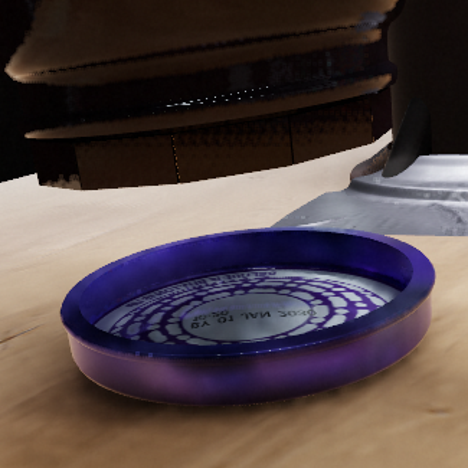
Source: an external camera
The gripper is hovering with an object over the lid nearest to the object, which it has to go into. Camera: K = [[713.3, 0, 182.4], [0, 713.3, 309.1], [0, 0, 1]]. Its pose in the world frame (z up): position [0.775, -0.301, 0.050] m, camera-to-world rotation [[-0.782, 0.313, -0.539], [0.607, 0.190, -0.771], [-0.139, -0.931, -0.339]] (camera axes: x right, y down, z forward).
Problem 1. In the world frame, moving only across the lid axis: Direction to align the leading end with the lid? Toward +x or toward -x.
-x
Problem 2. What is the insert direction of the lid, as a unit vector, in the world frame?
[0.00, 0.00, -1.00]
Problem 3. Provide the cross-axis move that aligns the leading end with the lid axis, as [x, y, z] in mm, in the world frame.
[-2.0, 1.8, 0.0]
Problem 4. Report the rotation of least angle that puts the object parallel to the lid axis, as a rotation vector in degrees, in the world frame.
[0, 0, 0]
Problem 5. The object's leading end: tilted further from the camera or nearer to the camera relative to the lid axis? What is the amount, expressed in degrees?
0°
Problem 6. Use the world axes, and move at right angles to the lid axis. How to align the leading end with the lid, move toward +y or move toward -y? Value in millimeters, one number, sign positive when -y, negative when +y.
-1.8
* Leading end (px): [211, 154]
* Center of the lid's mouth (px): [242, 278]
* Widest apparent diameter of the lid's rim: 334 px
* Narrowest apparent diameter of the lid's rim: 105 px
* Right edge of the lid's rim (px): [409, 258]
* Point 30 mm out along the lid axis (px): [222, 110]
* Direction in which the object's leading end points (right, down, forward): [0.14, 0.93, 0.34]
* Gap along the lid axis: 22.9 mm
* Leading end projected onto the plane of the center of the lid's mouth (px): [227, 280]
